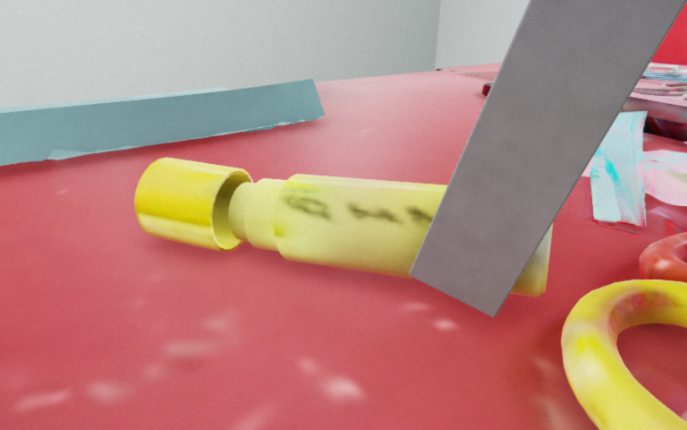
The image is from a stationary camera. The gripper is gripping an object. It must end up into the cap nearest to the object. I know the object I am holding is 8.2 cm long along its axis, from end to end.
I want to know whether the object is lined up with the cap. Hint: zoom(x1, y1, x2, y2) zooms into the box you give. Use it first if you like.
zoom(120, 80, 420, 380)
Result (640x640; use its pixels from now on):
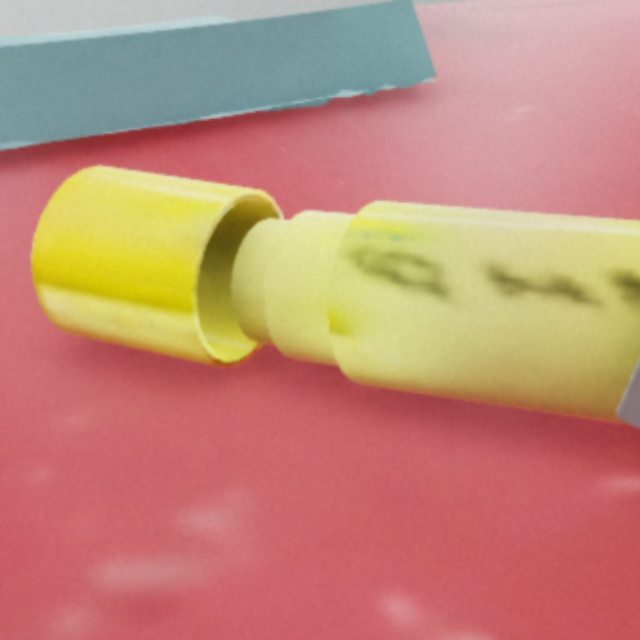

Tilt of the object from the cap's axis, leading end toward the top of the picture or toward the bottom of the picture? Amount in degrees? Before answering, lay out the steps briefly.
Leading end at (268, 280)
50 mm back along its center line: (623, 321)
If it were straight, that would be at (624, 346)
The difference has a component of 24.5 px toward the top of the picture
At about 8.3 px/mm, that's 24.5 / 8.3 = 3.0 mm
Its tail end leans asin(3.0 / 50) = 3° that way, so its leading end points toward the bottom of the picture
Final answer: down, 3 deg

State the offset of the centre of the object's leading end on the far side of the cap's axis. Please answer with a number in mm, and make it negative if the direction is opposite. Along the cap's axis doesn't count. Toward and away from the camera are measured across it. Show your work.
Leading end at (268, 280), cap at (243, 278)
Gap along the axis ≈ 1.2 mm
Pushed straight in, it lands at (260, 279)
Its miss has a component of 16.9 px further from the camera
Scale that way ≈ 3.84 px/mm
Offset = 16.9 / 3.84 = 4.4 mm
Final answer: 4.4

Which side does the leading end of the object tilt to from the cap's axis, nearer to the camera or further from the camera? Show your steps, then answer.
Leading end at (268, 280)
50 mm back along its center line: (623, 321)
If it were straight, that would be at (624, 346)
The difference has a component of 4.1 px nearer to the camera
At about 1.53 px/mm, that's 4.1 / 1.53 = 2.7 mm
Its tail end leans asin(2.7 / 50) = 3° that way, so its leading end points further from the camera
Final answer: further
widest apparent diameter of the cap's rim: 159 px
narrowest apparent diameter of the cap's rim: 84 px
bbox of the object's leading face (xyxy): [230, 218, 301, 343]
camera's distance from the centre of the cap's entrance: 14.4 cm
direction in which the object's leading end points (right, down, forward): [-0.92, -0.10, 0.37]
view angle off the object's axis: 57 deg
